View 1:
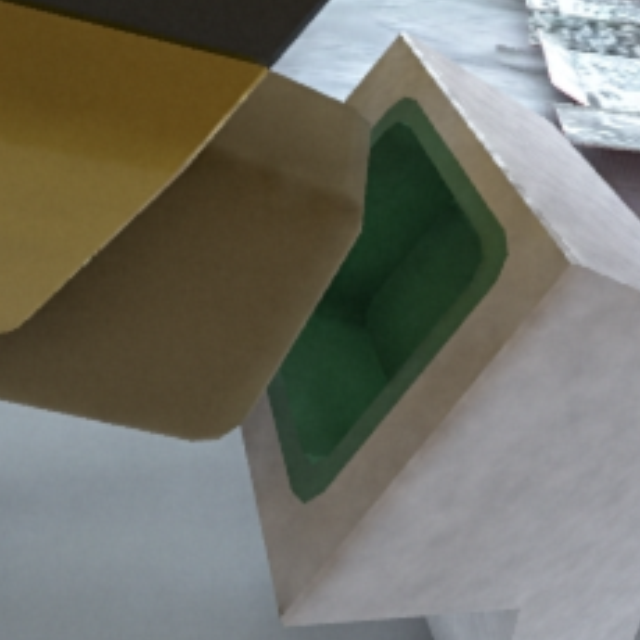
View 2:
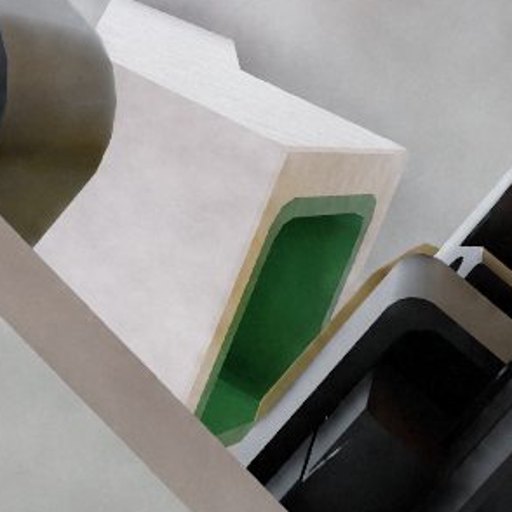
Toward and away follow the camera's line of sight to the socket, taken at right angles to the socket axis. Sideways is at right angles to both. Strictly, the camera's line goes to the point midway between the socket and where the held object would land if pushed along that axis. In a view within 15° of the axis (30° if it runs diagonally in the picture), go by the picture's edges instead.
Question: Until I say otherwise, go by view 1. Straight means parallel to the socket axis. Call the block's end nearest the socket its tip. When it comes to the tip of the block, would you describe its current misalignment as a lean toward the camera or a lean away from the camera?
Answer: Toward
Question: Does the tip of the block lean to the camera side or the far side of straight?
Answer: It leans to the camera side, by 21°.
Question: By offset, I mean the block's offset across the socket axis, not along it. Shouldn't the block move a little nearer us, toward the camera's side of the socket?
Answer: No
